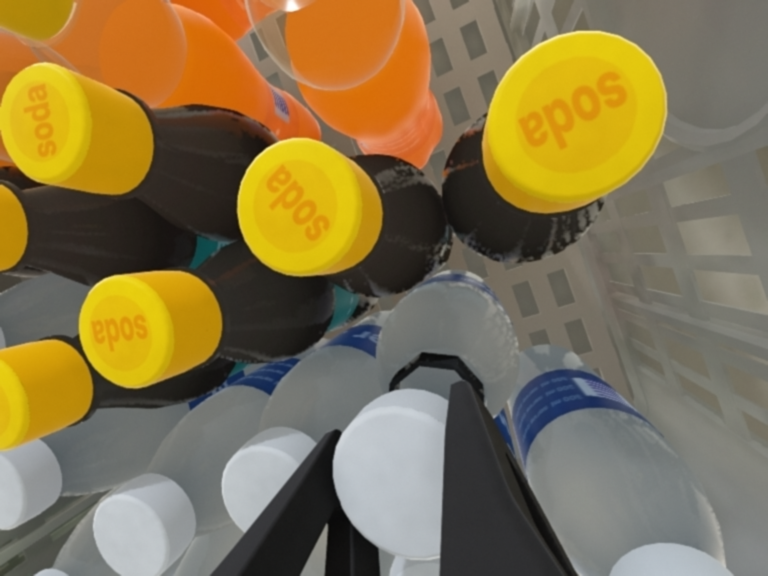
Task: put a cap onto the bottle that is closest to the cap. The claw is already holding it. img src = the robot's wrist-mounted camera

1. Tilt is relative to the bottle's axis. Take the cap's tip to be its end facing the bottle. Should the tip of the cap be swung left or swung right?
It should be swung left.
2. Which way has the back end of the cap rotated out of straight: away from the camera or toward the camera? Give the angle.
Toward the camera, 2°
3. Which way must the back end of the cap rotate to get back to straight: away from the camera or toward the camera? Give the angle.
Away from the camera, 2°
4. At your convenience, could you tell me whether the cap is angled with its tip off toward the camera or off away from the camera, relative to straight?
Away
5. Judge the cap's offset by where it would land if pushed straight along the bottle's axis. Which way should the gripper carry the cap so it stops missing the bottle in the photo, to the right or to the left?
It should carry it to the right.
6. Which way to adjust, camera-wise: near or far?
Near.
